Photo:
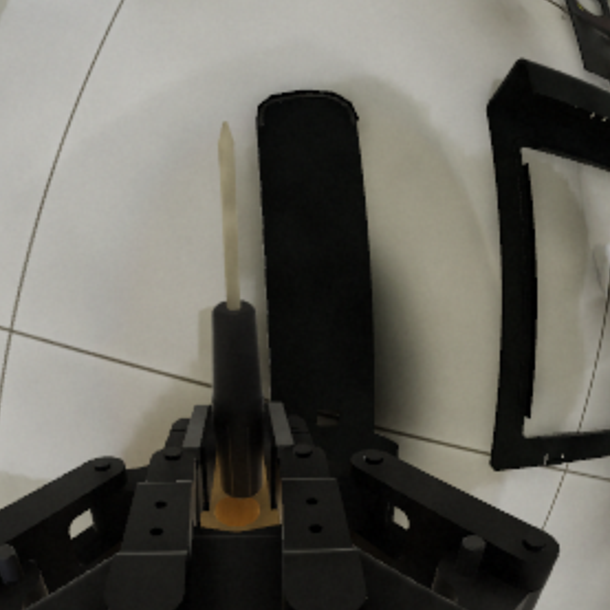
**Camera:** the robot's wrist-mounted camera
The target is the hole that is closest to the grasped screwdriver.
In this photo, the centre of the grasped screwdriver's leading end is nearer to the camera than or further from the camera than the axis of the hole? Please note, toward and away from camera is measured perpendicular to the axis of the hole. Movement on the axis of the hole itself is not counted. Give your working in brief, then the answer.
Leading end at [241, 486], hole at [237, 510]
Gap along the axis ≈ 7.9 mm
Pushed straight in, it lands at [242, 499]
Its miss has a component of 10.5 px further from the camera
Scale that way ≈ 1.67 px/mm
Offset = 10.5 / 1.67 = 6.3 mm
So: Further

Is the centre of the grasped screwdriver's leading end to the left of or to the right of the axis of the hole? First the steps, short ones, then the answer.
Leading end at [241, 486], hole at [237, 510]
Gap along the axis ≈ 7.9 mm
Pushed straight in, it lands at [242, 499]
Its miss has a component of 5.5 px to the right
Scale that way ≈ 2.39 px/mm
Offset = 5.5 / 2.39 = 2.3 mm
So: Right

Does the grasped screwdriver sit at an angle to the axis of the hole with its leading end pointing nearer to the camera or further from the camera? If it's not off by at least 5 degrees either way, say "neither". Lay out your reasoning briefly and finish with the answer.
If it were straight, the grasped screwdriver would be seen about 47° from end-on
It's seen about 39° from end-on
Its back end leans 47 - 39 = 8° nearer to the camera, so its leading end points further from the camera
So: Further
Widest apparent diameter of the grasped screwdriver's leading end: 39 px
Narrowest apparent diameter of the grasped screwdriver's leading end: 30 px
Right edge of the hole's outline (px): [260, 508]
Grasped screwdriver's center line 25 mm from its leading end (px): [239, 443]
